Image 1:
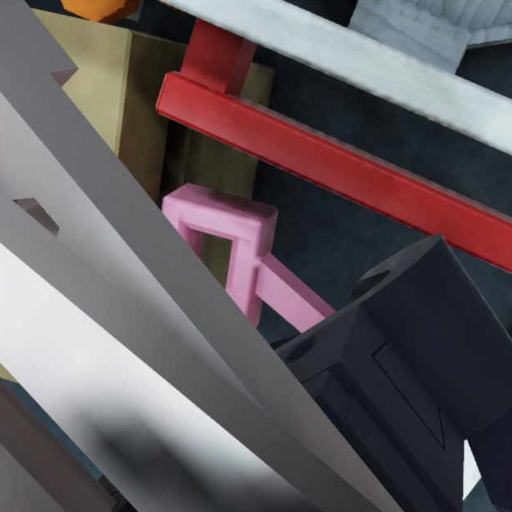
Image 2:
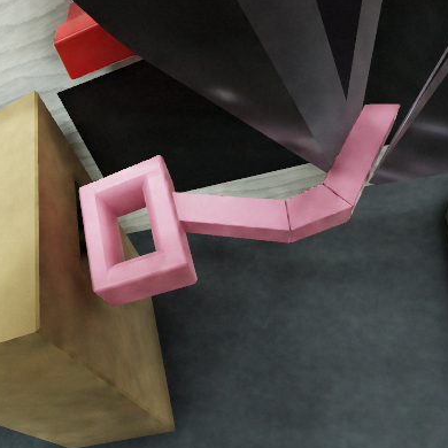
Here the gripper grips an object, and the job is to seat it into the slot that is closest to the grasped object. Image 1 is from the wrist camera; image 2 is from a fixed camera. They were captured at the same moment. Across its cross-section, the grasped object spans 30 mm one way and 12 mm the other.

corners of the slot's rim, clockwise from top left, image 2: (74, 178), (93, 205), (101, 285), (80, 261)
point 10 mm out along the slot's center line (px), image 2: (119, 218)
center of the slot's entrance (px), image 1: (172, 184)
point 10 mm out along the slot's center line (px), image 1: (213, 194)
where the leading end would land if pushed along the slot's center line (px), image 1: (149, 246)
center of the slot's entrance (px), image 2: (87, 230)
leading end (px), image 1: (167, 251)
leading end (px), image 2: (93, 247)
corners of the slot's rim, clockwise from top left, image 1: (169, 114), (193, 114), (174, 244), (150, 254)

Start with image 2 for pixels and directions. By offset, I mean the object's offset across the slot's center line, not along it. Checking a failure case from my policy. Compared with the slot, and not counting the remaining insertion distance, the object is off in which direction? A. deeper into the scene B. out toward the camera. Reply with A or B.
B

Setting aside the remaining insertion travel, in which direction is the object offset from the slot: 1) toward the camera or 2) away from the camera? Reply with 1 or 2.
1
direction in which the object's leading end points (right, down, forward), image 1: [-0.95, -0.28, 0.14]
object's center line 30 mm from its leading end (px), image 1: (296, 288)
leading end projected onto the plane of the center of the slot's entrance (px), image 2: (78, 253)
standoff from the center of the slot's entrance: 4 mm
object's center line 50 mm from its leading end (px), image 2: (312, 171)

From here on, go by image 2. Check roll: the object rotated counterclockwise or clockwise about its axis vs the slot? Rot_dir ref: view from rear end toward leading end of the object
counterclockwise
